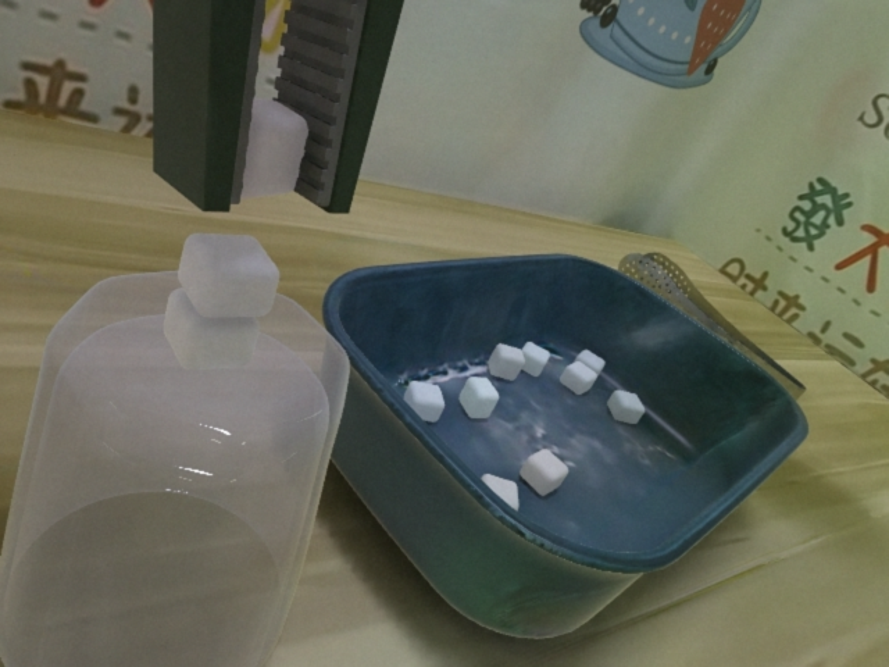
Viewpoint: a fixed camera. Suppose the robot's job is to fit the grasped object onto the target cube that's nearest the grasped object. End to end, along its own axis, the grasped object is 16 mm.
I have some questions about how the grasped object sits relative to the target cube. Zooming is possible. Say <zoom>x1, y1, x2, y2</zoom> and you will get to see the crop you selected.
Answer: <zoom>100, 60, 360, 320</zoom>
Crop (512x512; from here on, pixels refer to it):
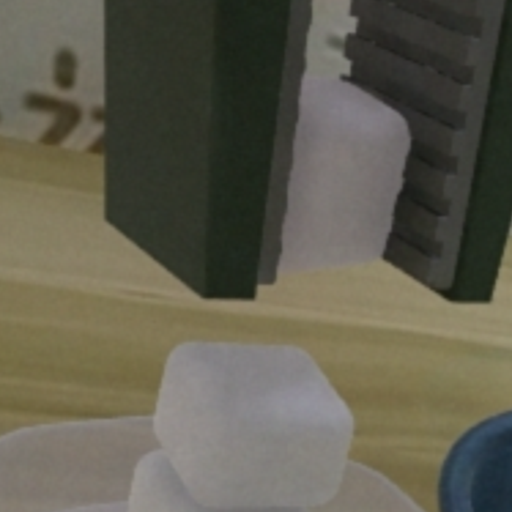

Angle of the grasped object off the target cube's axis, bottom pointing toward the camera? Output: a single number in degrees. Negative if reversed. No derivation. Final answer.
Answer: 0.5

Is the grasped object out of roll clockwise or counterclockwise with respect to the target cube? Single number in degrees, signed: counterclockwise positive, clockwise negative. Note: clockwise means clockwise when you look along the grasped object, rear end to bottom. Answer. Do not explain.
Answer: 20.2

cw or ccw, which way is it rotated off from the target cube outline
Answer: ccw

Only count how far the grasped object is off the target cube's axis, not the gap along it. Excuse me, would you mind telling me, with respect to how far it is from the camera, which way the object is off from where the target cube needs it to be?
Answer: Too far from the camera

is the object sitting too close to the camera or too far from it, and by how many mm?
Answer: too far from the camera, 2 mm

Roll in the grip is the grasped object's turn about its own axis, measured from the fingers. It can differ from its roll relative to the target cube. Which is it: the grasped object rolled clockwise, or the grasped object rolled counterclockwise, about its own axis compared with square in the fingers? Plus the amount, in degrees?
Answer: counterclockwise, 15.1 degrees
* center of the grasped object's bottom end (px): [291, 249]
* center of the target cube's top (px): [266, 372]
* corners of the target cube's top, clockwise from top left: [172, 331], [306, 340], [360, 413], [220, 409]
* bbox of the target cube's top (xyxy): [172, 331, 360, 413]
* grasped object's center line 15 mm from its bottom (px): [321, 106]
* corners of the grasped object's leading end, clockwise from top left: [189, 228], [309, 219], [389, 270], [272, 285]
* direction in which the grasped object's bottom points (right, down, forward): [-0.33, 0.81, 0.48]
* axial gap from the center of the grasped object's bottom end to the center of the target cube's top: 13 mm
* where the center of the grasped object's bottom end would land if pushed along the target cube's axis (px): [264, 362]
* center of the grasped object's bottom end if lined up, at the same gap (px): [294, 259]
